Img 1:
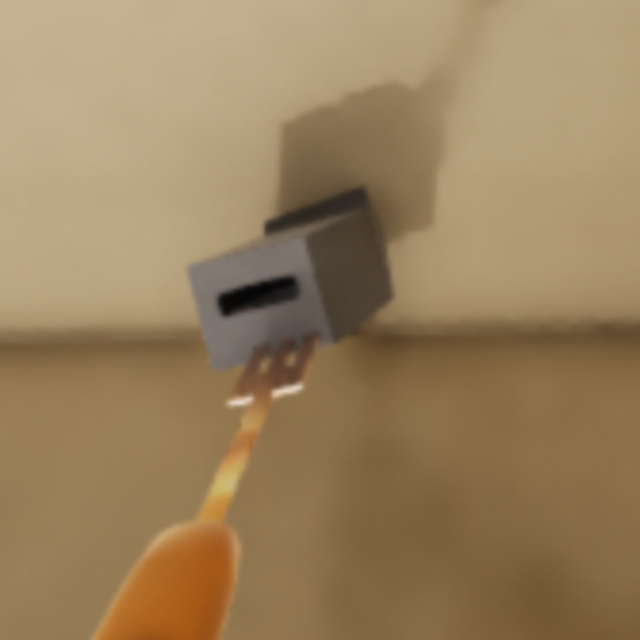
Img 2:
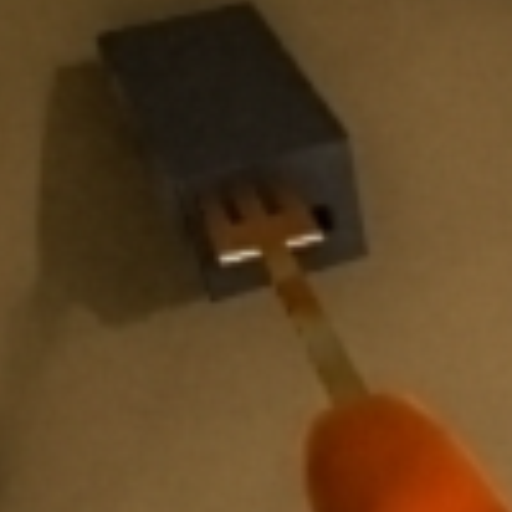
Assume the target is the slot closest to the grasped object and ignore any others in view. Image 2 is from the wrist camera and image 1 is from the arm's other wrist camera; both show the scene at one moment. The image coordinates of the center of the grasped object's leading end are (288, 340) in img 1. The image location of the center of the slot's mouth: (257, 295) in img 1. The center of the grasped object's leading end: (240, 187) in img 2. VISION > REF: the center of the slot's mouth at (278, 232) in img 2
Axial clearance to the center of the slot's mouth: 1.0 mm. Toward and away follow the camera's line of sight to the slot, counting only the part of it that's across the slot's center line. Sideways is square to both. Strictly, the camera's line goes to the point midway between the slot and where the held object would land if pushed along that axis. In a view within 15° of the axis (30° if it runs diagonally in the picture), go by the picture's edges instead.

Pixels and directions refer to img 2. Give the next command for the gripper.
Tilt the grasped object's tail end 13.6° to the far side, pivoting on its leading end. Shift the grasped object 2 mm right and 11 mm to the far side. Then push it straight in.
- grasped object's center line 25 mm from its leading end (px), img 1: (265, 393)
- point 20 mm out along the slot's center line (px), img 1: (224, 313)
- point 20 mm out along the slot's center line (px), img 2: (317, 297)
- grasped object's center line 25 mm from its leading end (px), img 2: (270, 240)
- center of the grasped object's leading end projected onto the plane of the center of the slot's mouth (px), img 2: (238, 184)
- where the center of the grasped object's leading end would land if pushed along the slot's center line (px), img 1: (289, 339)
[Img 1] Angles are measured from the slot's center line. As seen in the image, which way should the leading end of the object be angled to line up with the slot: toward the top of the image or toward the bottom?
bottom
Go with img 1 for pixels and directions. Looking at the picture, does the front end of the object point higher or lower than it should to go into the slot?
higher
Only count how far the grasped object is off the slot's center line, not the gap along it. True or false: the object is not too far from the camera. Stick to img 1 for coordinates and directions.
True
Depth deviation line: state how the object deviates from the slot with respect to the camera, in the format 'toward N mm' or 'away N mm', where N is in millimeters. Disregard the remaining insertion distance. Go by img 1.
toward 2 mm
